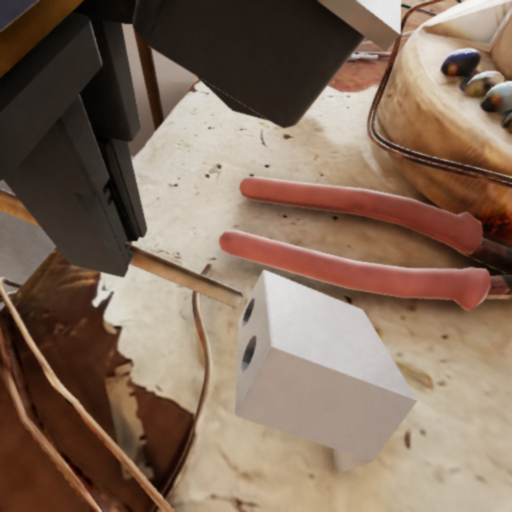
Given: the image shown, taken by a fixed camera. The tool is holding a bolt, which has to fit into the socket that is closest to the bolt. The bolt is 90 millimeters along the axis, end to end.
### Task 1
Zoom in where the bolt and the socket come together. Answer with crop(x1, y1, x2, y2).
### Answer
crop(140, 250, 290, 400)
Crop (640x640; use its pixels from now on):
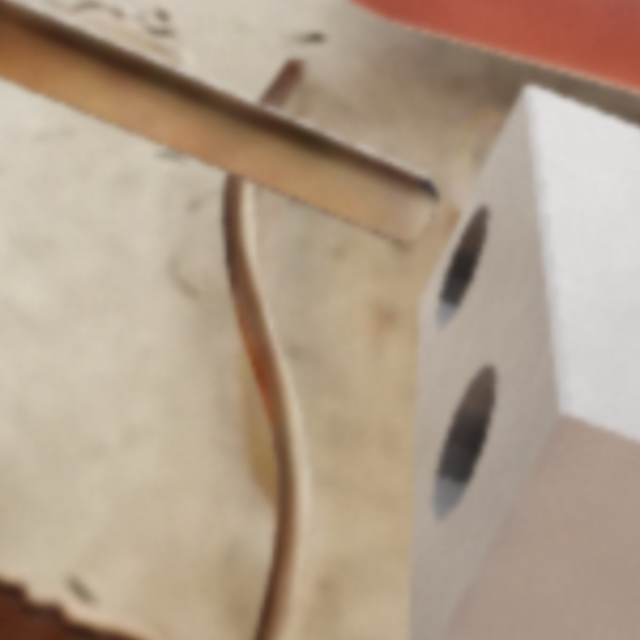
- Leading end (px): (426, 215)
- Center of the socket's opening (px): (462, 266)
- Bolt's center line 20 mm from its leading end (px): (183, 112)
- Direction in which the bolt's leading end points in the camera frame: [0.88, 0.41, 0.25]
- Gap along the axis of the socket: 0.54 cm
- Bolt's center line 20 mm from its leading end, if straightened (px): (179, 119)
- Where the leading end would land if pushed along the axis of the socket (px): (491, 240)
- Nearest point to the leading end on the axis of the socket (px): (400, 242)
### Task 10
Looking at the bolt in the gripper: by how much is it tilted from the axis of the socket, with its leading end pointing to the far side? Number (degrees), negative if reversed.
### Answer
5
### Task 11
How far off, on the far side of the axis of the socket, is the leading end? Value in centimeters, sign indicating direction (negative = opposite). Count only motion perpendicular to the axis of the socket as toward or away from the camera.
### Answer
-0.70
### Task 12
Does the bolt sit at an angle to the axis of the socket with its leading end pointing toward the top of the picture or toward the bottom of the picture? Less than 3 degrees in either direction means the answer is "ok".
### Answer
ok
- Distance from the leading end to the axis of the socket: 0.75 cm
